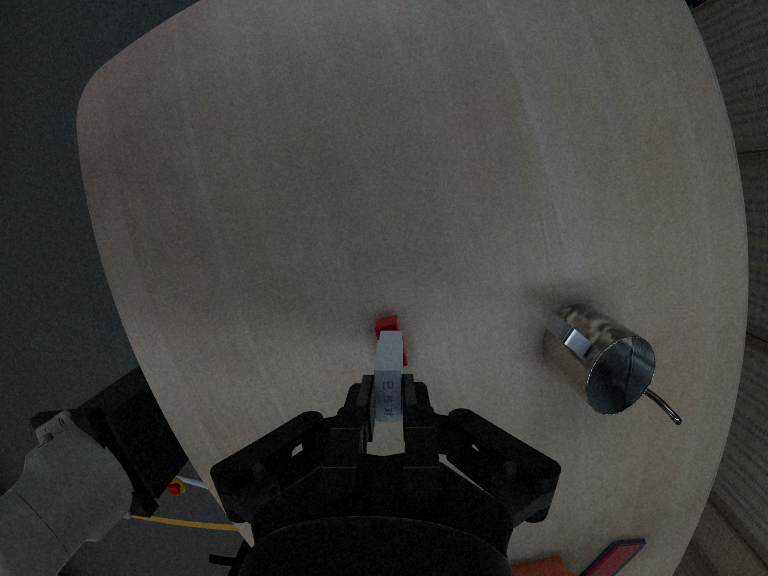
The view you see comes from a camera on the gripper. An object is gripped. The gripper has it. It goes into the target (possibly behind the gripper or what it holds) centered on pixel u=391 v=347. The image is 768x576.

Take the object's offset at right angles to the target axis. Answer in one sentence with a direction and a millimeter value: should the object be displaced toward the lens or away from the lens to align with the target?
It should be displaced 3.3 mm away from the lens.
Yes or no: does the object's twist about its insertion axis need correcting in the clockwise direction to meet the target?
No
